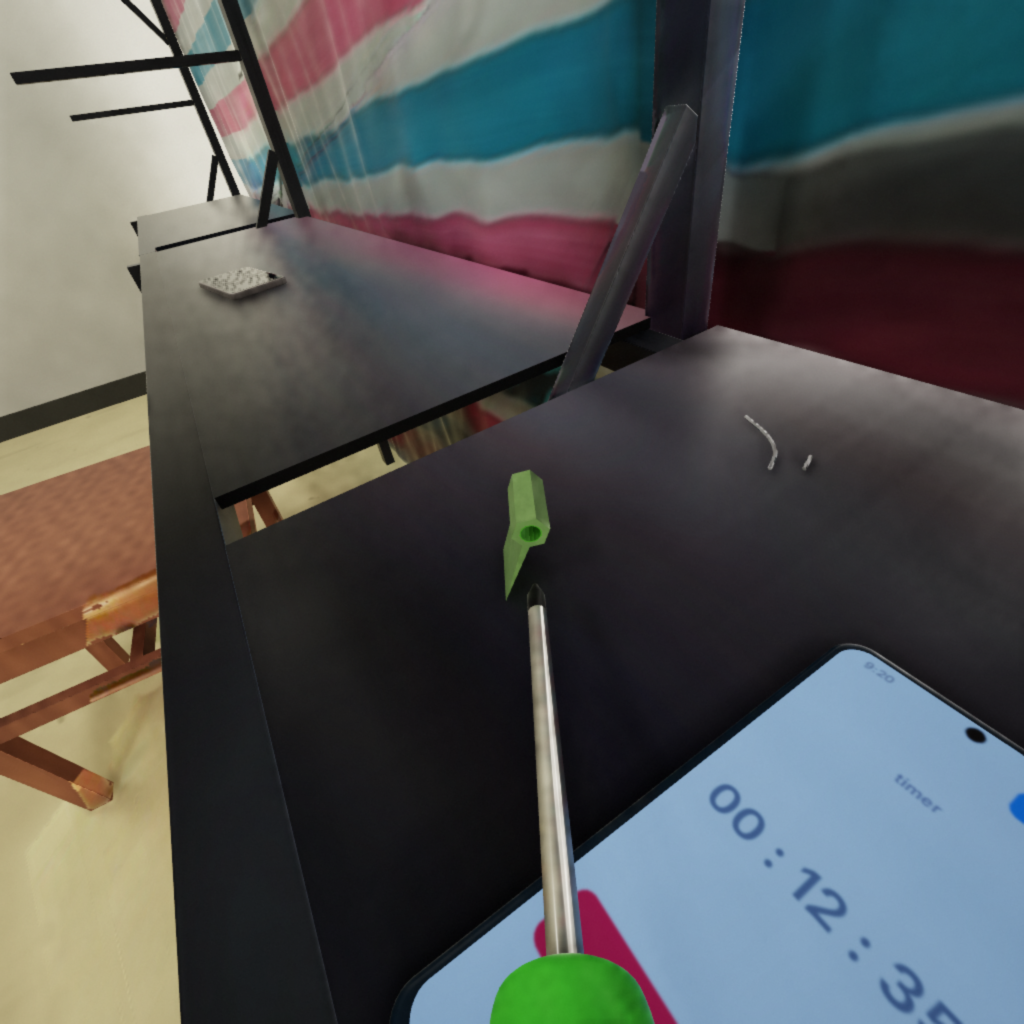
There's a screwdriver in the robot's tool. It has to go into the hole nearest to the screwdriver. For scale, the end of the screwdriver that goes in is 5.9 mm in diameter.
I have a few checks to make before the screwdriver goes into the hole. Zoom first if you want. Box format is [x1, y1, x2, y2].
[430, 510, 610, 690]
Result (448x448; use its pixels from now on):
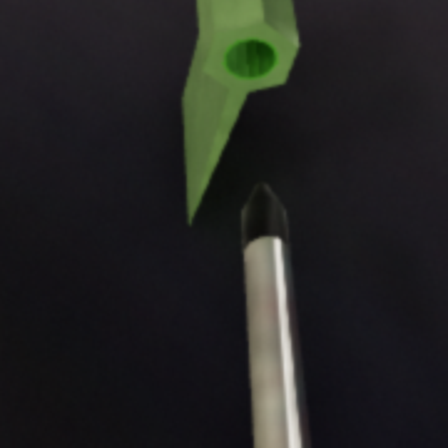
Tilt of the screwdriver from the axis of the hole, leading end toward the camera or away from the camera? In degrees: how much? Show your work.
Leading end at (261, 186)
30 mm back along its center line: (272, 328)
If it were straight, that would be at (282, 376)
The difference has a component of 40.8 px toward the camera
At about 5.11 px/mm, that's 40.8 / 5.11 = 8.0 mm
Its back end leans asin(8.0 / 30) = 15° that way, so its leading end points away from the camera
Final answer: away, 15°
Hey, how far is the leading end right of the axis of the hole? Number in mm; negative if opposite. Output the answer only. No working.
-0.5
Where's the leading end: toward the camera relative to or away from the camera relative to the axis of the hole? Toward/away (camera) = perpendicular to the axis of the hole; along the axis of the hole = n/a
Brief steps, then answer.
Leading end at (261, 186), hole at (250, 59)
Gap along the axis ≈ 19.8 mm
Pushed straight in, it lands at (250, 87)
Its miss has a component of 28.1 px away from the camera
Scale that way ≈ 5.0 px/mm
Offset = 28.1 / 5.0 = 5.6 mm
Final answer: away
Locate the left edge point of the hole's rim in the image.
(225, 62)
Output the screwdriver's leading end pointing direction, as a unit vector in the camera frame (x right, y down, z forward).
[0.00, -0.41, 0.91]
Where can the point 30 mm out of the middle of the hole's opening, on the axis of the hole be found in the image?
(268, 216)
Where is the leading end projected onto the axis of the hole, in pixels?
(261, 158)
